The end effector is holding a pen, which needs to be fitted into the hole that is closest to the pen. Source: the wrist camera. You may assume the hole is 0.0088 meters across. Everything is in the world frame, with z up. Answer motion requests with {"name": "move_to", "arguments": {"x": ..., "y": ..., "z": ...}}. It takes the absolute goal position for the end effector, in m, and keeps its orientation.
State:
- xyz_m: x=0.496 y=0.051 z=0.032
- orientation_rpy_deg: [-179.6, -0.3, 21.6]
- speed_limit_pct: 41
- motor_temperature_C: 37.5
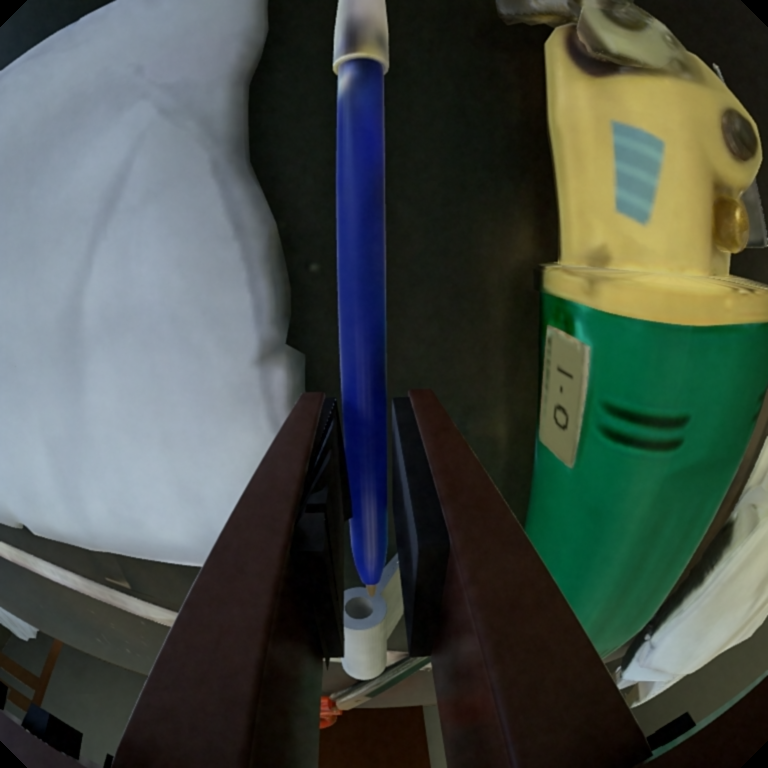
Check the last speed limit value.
41%
